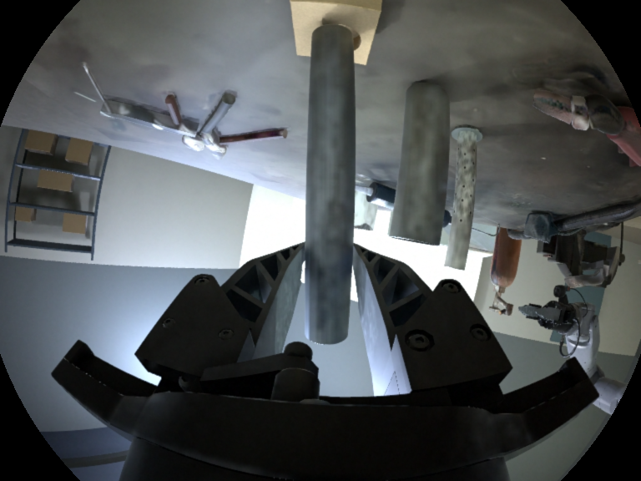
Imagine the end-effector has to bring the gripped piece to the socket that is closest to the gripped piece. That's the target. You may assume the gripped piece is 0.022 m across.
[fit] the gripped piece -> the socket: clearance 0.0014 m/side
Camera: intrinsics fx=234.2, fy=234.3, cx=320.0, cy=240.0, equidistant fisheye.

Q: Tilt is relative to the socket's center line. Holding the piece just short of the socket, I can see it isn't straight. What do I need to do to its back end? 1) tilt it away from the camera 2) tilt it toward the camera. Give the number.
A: 2

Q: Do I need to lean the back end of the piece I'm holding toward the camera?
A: Yes.

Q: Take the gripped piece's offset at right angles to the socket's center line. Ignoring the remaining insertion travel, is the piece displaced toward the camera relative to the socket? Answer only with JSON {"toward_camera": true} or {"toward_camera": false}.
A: {"toward_camera": true}

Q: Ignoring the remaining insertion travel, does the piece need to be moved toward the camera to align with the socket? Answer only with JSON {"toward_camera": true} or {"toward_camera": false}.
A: {"toward_camera": false}

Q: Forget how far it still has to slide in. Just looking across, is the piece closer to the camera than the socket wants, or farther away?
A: closer

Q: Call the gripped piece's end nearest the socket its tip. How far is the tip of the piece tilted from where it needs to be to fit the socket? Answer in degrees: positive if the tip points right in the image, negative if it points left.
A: -10°

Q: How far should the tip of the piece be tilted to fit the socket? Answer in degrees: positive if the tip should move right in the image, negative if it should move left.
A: +10°

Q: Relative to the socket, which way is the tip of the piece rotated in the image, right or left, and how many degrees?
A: Left, 10 degrees

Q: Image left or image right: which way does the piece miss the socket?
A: Image left

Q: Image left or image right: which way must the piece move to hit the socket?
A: Image right
